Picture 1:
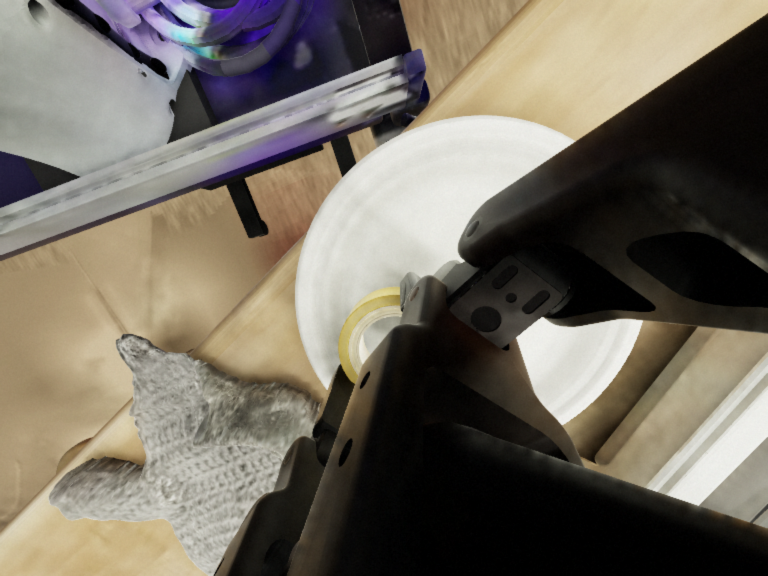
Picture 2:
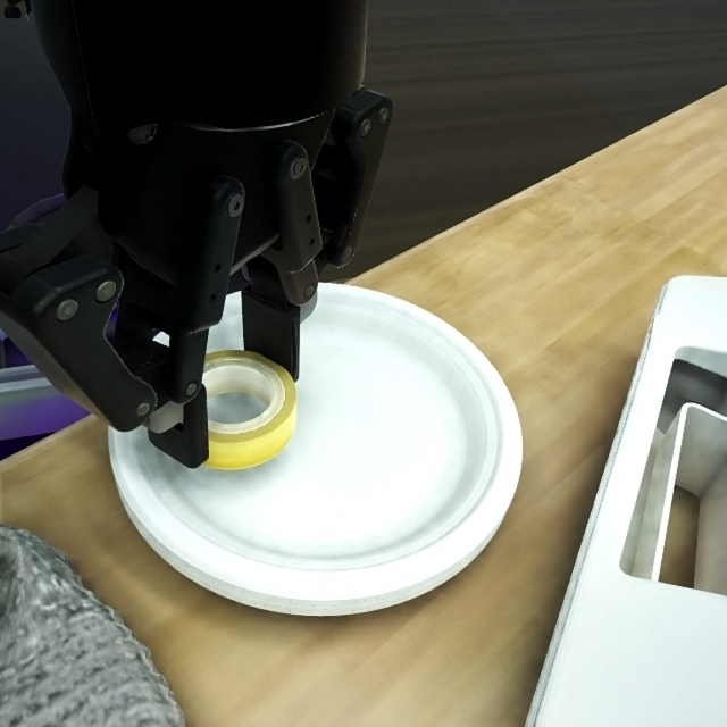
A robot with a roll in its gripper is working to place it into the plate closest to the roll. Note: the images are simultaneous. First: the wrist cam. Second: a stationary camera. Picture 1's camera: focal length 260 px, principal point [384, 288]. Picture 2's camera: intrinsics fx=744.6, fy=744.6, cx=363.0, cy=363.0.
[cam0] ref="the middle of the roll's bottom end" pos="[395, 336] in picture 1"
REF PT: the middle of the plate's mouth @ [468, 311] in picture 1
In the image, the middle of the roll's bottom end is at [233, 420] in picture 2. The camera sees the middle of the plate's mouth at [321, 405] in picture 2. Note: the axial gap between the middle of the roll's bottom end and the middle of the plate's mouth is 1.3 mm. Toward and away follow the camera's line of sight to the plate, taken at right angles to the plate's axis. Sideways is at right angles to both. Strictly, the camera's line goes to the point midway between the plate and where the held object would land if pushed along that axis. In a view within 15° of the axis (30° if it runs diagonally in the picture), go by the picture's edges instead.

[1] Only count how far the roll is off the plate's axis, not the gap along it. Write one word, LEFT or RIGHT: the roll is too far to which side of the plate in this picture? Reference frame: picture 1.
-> LEFT

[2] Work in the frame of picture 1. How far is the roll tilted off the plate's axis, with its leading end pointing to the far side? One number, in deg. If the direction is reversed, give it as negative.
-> +1

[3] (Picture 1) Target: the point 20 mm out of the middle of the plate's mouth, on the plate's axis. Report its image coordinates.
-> [484, 329]

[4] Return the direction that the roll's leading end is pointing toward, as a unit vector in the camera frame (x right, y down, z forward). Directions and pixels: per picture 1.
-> [0.04, -0.22, 0.98]

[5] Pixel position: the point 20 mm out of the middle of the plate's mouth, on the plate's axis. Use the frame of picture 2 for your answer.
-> [324, 368]

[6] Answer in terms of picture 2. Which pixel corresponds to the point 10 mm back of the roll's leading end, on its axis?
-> [232, 402]

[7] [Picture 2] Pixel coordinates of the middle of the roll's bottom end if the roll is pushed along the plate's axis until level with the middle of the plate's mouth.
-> [233, 423]

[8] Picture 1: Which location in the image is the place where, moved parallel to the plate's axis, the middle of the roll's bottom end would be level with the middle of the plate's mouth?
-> [395, 335]

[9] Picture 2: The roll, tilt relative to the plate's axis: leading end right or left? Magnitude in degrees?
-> Right, 1°
